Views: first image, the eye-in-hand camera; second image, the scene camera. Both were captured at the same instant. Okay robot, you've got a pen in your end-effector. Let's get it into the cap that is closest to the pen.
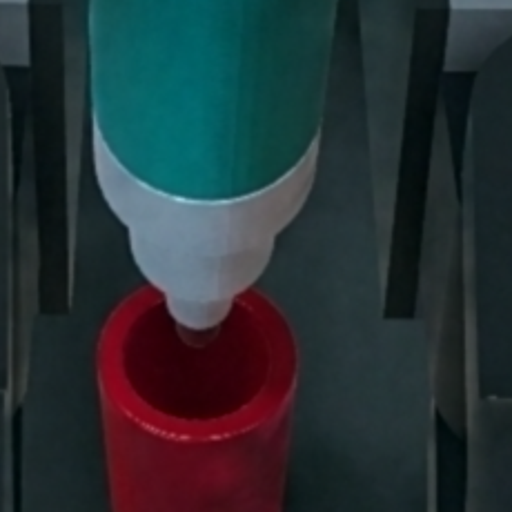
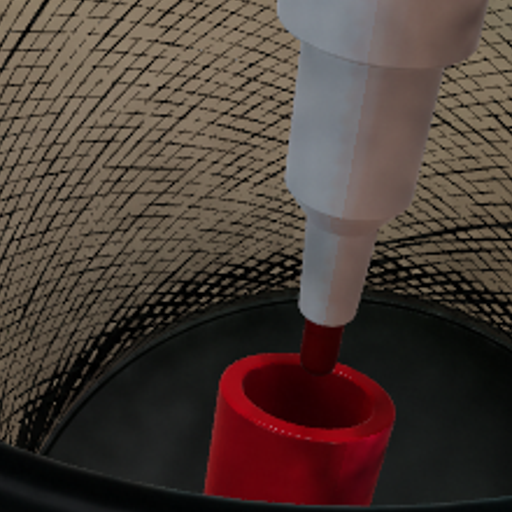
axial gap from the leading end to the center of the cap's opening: 1.9 mm
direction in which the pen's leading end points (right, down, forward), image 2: [-0.15, 0.80, 0.59]
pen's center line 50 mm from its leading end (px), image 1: (210, 56)
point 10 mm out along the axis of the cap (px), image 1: (197, 286)
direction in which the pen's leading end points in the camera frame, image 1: [0.00, 0.44, 0.90]

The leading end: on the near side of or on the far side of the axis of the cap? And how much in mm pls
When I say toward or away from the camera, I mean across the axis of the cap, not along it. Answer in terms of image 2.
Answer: far side, 1.0 mm
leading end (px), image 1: (197, 331)
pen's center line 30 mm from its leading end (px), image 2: (368, 76)

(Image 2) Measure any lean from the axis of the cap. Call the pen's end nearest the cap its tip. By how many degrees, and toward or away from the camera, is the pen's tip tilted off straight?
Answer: 12 degrees, away from the camera.

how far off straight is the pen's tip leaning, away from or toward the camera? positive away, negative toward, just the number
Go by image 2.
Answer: +12°
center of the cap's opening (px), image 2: (309, 393)

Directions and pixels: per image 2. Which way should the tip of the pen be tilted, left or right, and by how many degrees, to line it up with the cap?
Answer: Left, 2 degrees
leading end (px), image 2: (316, 371)
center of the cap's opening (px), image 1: (197, 354)
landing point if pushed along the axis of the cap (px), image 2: (312, 388)
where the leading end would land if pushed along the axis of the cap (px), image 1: (197, 344)
